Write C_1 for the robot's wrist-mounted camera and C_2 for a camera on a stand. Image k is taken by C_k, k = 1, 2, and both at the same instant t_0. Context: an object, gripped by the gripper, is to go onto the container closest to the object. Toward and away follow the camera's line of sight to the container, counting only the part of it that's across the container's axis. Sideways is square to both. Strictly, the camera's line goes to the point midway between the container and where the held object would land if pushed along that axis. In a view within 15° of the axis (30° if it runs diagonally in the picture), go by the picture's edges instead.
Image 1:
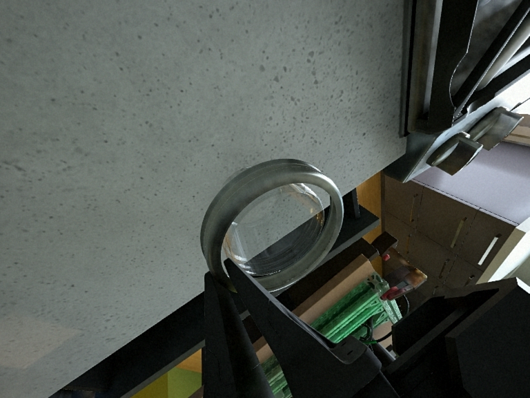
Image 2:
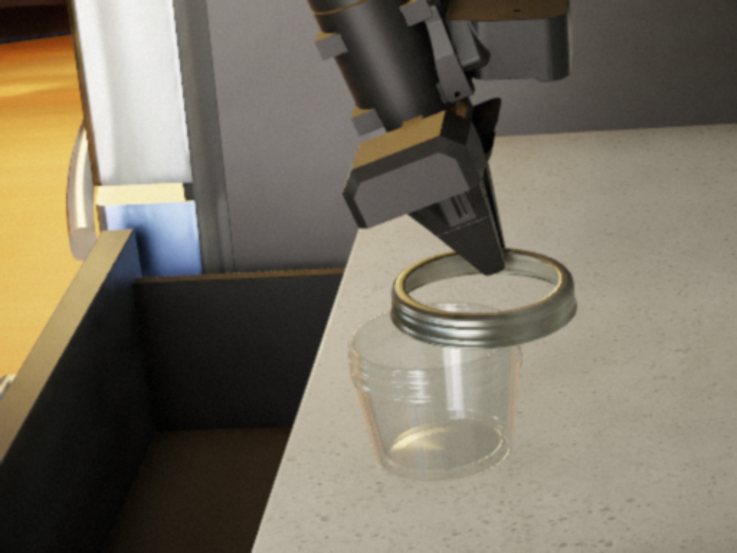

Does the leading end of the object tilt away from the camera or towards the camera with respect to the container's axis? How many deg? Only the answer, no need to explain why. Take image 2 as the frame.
away, 1°
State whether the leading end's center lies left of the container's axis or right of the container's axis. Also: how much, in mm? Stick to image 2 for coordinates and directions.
right, 25 mm
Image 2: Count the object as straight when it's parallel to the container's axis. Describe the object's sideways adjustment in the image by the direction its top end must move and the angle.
Left, 2°
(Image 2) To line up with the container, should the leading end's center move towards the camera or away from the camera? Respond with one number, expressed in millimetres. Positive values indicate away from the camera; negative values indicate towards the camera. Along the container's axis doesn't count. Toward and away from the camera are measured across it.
+2
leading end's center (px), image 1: [273, 226]
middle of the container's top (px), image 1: [280, 237]
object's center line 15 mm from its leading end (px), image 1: [284, 241]
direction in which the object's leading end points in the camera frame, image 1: [-0.40, -0.46, 0.79]
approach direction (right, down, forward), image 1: [-0.40, -0.49, 0.77]
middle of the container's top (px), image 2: [433, 334]
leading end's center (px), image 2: [483, 310]
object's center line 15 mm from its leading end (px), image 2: [482, 281]
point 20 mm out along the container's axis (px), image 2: [429, 296]
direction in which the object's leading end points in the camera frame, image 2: [0.07, 0.92, 0.39]
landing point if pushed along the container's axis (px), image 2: [485, 330]
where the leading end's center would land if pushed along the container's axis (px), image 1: [266, 217]
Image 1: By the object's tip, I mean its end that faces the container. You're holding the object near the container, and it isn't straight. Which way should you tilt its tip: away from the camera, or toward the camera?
toward
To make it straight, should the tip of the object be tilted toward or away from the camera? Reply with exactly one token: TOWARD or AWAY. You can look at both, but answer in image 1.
TOWARD
